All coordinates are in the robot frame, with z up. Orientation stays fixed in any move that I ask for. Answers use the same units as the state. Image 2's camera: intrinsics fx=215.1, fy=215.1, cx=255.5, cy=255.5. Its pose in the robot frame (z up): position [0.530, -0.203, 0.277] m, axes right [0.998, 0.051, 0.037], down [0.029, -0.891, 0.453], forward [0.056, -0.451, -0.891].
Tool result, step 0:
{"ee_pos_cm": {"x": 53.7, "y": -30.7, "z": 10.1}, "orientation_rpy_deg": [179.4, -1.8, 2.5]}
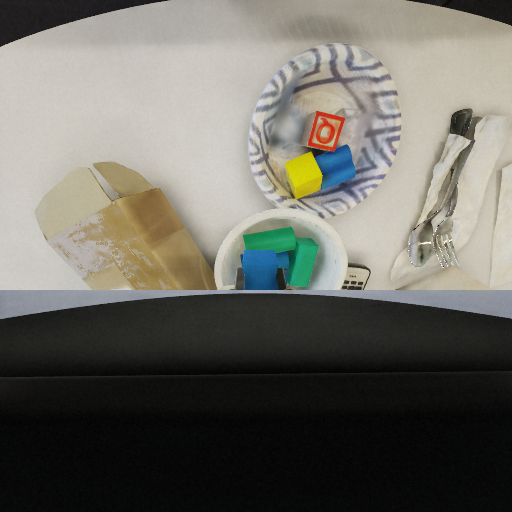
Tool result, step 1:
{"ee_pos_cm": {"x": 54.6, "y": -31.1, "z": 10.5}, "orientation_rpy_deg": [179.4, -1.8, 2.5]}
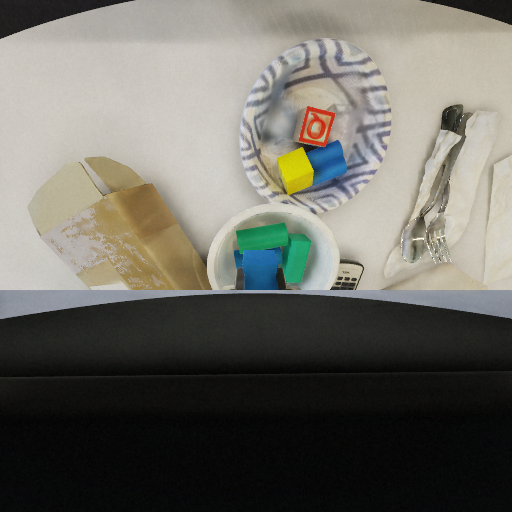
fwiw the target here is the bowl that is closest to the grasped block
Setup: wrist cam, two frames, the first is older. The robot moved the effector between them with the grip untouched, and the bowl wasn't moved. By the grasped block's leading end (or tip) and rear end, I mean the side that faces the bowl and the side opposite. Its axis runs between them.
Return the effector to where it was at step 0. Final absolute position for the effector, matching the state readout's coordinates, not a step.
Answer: {"x": 53.7, "y": -30.7, "z": 10.1}
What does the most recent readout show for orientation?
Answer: [179.4, -1.8, 2.5]
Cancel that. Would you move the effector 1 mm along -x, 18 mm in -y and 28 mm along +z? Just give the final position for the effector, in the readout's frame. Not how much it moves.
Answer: {"x": 54.5, "y": -32.9, "z": 13.3}
